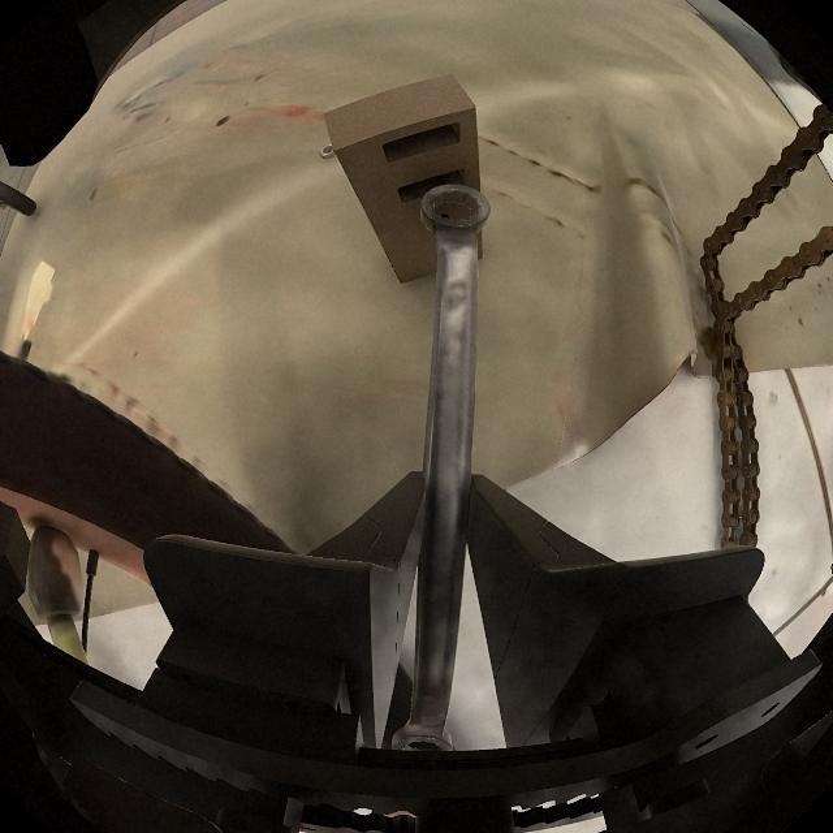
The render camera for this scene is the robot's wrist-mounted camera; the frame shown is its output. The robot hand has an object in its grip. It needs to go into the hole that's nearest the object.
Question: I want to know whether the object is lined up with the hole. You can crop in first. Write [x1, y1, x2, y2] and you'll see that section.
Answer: [340, 100, 680, 440]
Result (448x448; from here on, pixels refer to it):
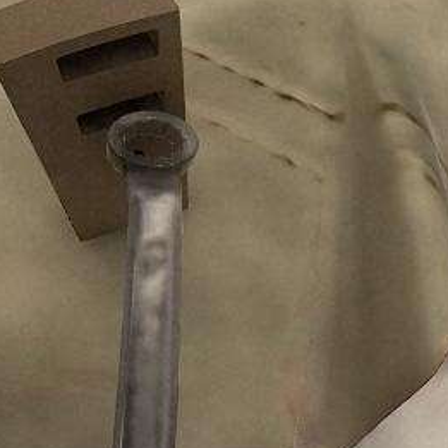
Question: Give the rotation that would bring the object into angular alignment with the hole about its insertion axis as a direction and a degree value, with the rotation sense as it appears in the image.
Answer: anticlockwise 8 deg
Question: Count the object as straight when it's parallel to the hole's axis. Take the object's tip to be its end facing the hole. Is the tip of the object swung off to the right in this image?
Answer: Yes.
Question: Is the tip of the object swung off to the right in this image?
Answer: Yes.
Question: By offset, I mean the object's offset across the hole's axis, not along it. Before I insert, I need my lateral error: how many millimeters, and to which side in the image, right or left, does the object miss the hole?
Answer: 6.8 mm, right
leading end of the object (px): [151, 117]
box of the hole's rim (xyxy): [75, 89, 166, 136]
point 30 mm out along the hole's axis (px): [157, 194]
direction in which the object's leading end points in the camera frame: [0.06, -1.00, 0.07]
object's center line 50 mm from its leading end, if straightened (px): [218, 272]
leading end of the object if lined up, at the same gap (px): [128, 125]
